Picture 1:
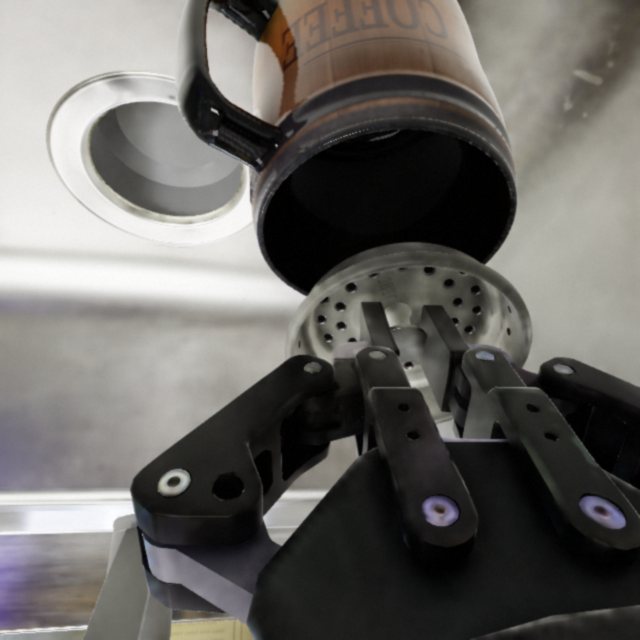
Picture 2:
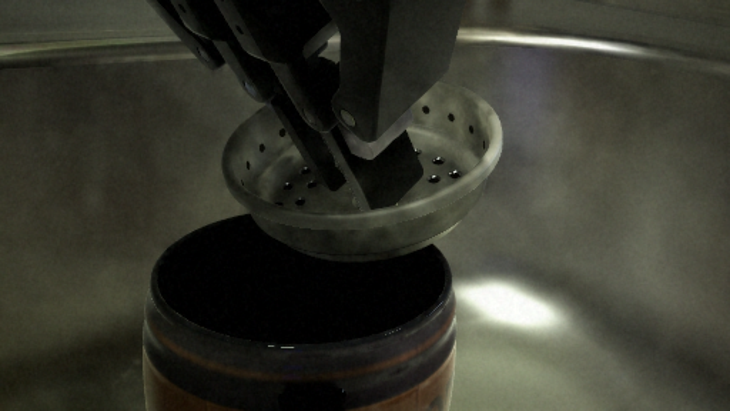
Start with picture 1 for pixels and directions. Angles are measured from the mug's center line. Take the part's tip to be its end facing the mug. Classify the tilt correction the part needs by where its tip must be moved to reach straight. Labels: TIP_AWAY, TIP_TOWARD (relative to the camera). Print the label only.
TIP_TOWARD
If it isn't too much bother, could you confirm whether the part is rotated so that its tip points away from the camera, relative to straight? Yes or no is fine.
Yes
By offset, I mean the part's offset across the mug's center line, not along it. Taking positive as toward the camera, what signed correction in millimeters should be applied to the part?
+31.7 mm
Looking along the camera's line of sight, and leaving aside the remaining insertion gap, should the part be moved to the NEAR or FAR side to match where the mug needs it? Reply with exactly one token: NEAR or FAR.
NEAR
